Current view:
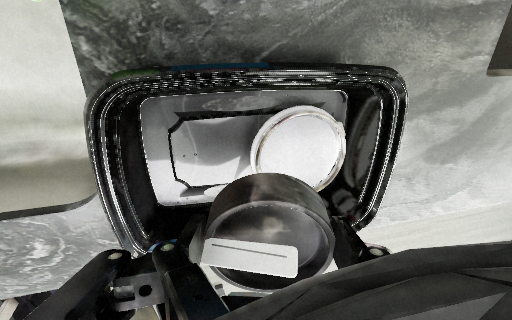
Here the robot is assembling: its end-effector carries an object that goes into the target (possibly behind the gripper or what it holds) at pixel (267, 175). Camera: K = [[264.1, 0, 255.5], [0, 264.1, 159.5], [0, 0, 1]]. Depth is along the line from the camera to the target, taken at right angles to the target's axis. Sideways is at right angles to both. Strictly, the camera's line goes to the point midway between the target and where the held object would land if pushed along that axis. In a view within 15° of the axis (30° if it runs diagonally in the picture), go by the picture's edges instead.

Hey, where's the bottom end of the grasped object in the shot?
[267, 220]
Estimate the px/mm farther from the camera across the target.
1.1
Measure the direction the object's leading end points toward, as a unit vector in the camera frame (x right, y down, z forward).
[0.02, -0.50, 0.87]
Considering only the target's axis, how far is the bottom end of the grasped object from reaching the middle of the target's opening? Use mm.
31.6 mm
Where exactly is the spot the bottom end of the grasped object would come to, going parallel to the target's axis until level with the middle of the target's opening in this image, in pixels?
[255, 194]
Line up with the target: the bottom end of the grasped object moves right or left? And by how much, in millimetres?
Right, 14.2 mm
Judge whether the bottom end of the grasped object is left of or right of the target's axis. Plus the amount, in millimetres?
Left, 14.2 mm
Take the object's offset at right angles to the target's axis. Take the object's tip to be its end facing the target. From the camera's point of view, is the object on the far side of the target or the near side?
The far side
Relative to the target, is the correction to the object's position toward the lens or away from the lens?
Toward the lens
